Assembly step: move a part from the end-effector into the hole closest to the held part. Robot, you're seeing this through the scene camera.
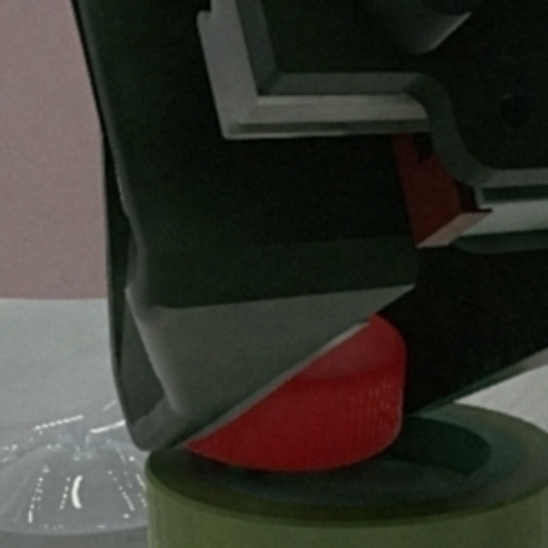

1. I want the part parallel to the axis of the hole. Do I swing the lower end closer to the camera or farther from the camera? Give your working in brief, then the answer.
Lower end at (279, 412)
10 mm back along its center line: (284, 342)
If it were straight, that would be at (277, 337)
The difference has a component of 3.2 px closer to the camera
At about 1.8 px/mm, that's 3.2 / 1.8 = 1.8 mm
Its tail end leans asin(1.8 / 10) = 10° that way, so its lower end points farther from the camera
Answer: Closer
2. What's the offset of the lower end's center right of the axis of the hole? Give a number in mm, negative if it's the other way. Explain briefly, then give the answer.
Lower end at (279, 412), hole at (358, 450)
Gap along the axis ≈ 4.2 mm
Pushed straight in, it lands at (280, 443)
Its miss has a component of 77.7 px left
Scale that way ≈ 7.76 px/mm
Offset = 77.7 / 7.76 = 10.0 mm
Answer: -10.0
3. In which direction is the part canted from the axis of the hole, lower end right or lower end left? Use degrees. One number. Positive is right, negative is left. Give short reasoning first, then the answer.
Lower end at (279, 412)
10 mm back along its center line: (284, 342)
If it were straight, that would be at (277, 337)
The difference has a component of 7.4 px right
At about 7.94 px/mm, that's 7.4 / 7.94 = 0.9 mm
Its tail end leans asin(0.9 / 10) = 5° that way, so its lower end points left
Answer: -5
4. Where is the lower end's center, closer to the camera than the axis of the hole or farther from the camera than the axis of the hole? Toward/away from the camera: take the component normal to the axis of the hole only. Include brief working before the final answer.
Lower end at (279, 412), hole at (358, 450)
Gap along the axis ≈ 4.2 mm
Pushed straight in, it lands at (280, 443)
Its miss has a component of 8.5 px farther from the camera
Scale that way ≈ 2.31 px/mm
Offset = 8.5 / 2.31 = 3.7 mm
Answer: Farther
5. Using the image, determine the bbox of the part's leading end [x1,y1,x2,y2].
[155, 362, 399, 471]
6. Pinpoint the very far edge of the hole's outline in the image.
(354, 413)
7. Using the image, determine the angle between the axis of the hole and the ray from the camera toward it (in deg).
72°
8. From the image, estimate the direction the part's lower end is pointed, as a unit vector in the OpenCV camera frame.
[-0.13, 0.89, 0.43]
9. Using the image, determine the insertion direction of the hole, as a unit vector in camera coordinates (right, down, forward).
[-0.02, 0.96, 0.28]
